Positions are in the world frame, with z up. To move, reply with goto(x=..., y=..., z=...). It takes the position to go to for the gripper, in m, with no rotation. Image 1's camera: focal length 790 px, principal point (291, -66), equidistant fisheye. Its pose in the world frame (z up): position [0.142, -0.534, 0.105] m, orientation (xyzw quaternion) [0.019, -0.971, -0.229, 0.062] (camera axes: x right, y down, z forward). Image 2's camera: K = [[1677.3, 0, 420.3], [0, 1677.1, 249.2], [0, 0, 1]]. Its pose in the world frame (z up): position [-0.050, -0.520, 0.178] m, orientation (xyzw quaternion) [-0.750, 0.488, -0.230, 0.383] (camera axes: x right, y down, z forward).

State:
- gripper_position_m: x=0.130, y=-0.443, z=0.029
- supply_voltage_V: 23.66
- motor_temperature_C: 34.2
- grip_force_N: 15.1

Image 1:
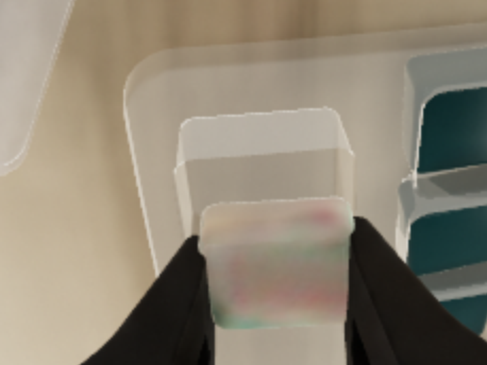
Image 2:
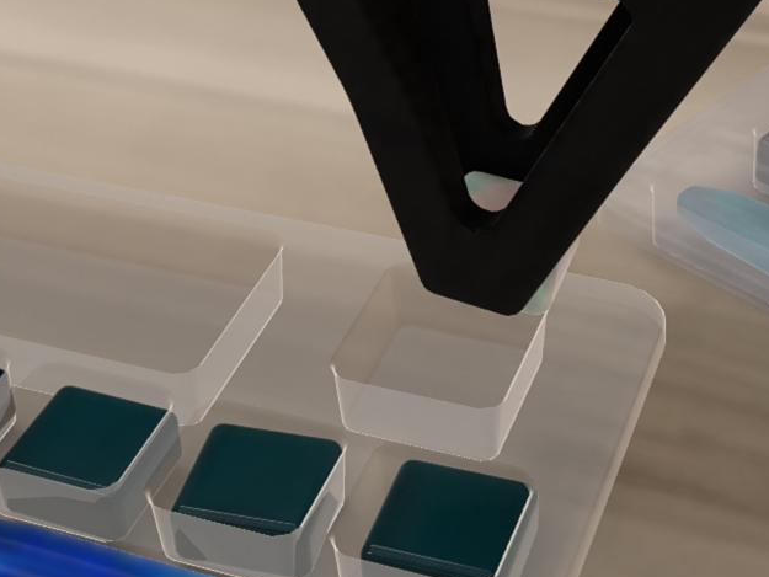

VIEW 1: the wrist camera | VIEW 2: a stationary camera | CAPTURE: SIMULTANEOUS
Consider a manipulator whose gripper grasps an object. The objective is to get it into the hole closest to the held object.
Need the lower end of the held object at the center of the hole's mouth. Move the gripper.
goto(x=0.130, y=-0.433, z=0.014)
